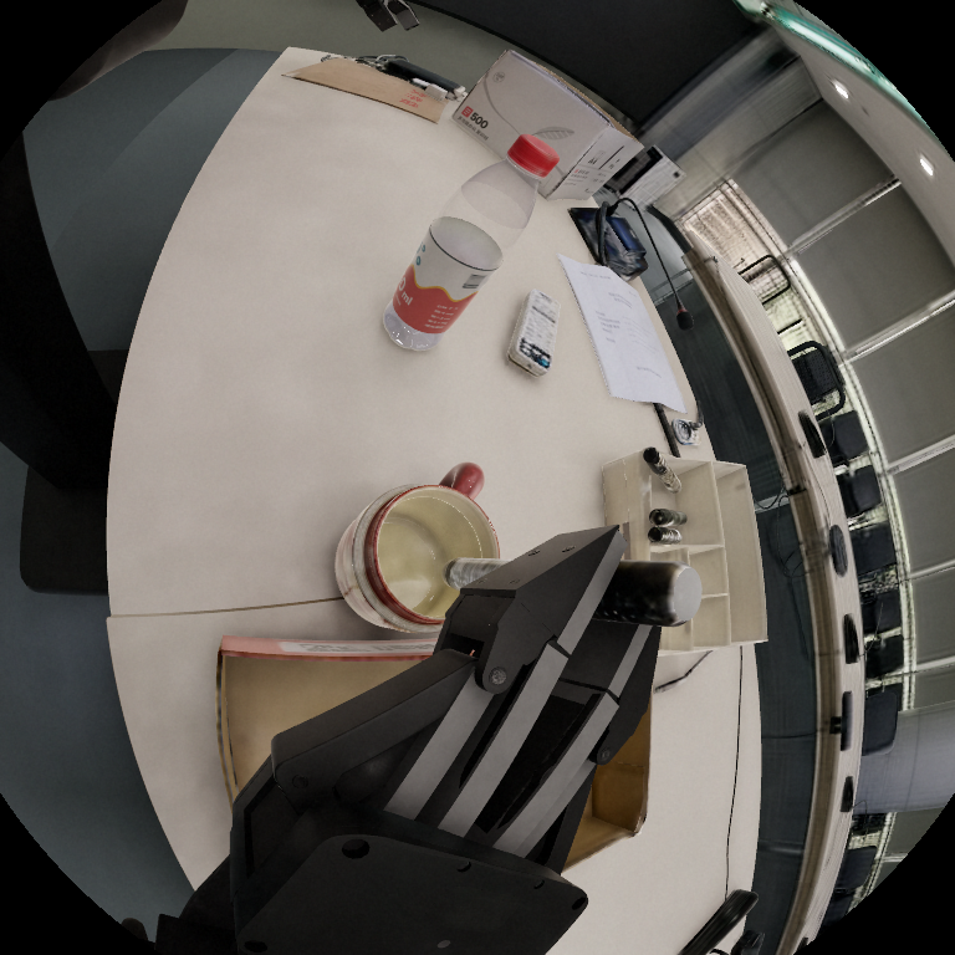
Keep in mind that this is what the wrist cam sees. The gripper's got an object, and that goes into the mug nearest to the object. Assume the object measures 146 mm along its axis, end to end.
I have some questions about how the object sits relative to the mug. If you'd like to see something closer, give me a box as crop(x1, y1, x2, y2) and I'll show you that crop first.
crop(290, 420, 600, 730)
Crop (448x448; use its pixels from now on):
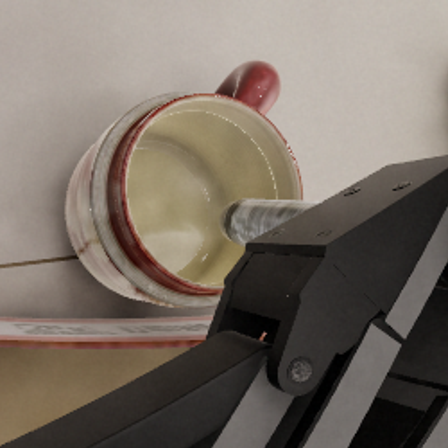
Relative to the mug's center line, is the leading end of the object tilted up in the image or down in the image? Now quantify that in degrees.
up, 8 degrees
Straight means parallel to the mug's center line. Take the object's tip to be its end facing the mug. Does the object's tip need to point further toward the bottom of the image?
Yes
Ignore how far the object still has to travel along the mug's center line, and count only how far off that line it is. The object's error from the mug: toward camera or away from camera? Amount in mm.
Away from camera, 2.1 mm.
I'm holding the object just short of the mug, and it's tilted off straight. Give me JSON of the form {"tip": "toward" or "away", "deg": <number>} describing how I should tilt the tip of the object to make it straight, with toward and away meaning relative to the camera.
{"tip": "toward", "deg": 6}
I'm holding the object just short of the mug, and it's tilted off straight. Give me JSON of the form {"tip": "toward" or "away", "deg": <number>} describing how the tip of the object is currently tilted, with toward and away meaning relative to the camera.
{"tip": "away", "deg": 6}
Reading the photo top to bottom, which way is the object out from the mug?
Toward the bottom
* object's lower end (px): [236, 221]
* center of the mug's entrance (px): [219, 190]
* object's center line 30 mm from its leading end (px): [271, 225]
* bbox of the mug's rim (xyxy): [128, 99, 299, 285]
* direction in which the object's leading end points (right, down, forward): [-0.44, 0.17, 0.88]
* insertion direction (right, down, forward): [-0.49, 0.31, 0.81]
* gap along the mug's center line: 2.5 mm
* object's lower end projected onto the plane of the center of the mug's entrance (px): [233, 221]
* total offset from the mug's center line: 13.3 mm
